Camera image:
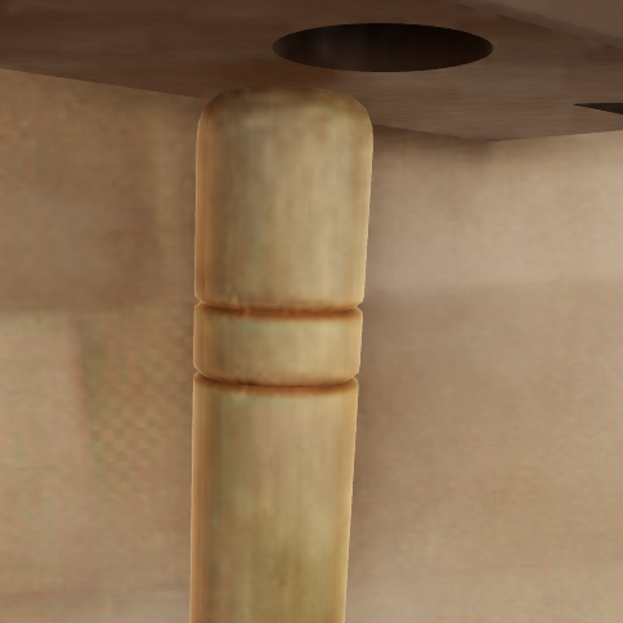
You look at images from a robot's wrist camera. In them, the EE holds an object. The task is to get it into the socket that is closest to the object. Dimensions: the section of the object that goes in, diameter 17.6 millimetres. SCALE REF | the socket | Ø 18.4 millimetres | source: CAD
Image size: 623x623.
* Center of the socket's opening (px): (380, 50)

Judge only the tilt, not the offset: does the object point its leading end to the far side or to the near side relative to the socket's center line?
Near side

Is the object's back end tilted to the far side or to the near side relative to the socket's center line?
Far side
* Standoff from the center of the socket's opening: 1.8 mm
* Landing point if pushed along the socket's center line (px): (286, 71)
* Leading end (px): (285, 91)
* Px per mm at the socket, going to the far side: 2.7
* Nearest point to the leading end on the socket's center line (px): (378, 72)
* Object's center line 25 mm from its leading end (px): (277, 348)

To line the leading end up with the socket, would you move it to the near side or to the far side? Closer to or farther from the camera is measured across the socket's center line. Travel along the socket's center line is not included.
Near side

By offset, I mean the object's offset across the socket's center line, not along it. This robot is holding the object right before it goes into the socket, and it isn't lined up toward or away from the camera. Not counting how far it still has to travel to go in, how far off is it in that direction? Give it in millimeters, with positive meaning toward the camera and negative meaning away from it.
-10.2 mm

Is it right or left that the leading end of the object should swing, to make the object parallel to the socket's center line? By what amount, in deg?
1° right
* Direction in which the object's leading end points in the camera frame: [0.02, -0.97, -0.23]
